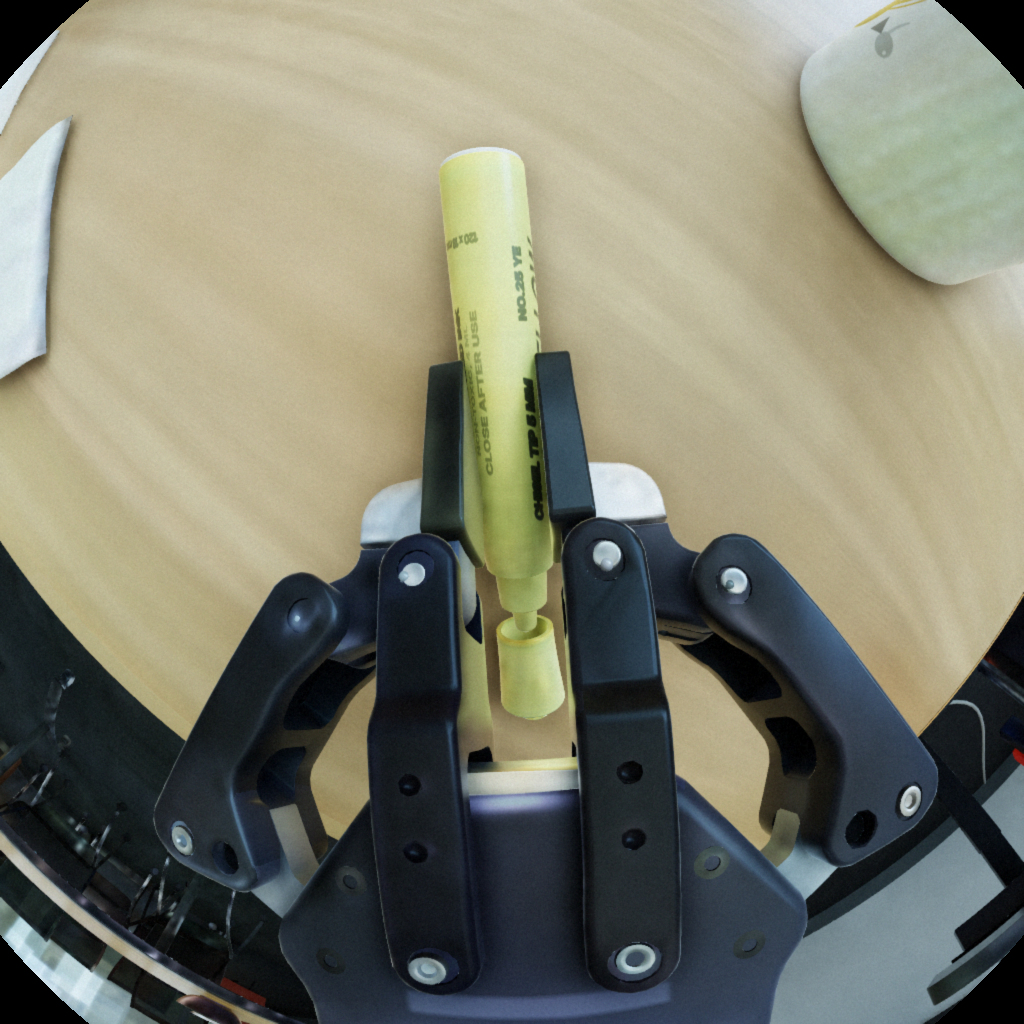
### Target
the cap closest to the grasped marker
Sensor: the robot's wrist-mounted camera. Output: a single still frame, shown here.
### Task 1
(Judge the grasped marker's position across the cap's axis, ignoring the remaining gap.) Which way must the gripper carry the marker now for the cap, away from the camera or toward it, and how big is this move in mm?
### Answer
Away from the camera, 6.9 mm.
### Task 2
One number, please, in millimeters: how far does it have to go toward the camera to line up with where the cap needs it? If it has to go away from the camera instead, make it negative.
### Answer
-6.9 mm
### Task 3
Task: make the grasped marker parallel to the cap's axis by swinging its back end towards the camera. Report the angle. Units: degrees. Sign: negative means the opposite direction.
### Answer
-3
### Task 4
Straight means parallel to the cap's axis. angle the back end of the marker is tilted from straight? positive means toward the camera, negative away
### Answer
+3°
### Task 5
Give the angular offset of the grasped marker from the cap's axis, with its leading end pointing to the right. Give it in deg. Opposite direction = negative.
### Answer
-1
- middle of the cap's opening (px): (524, 627)
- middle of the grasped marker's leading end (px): (526, 632)
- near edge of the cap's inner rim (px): (525, 639)
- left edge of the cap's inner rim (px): (501, 630)
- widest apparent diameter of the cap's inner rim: 46 px
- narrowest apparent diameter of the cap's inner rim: 23 px
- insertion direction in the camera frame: [0.12, 0.96, 0.27]
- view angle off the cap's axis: 60°
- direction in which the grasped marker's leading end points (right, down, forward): [0.09, 0.95, 0.31]
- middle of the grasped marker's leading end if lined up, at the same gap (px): (523, 619)
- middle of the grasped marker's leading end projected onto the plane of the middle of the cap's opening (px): (527, 640)
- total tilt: 3°
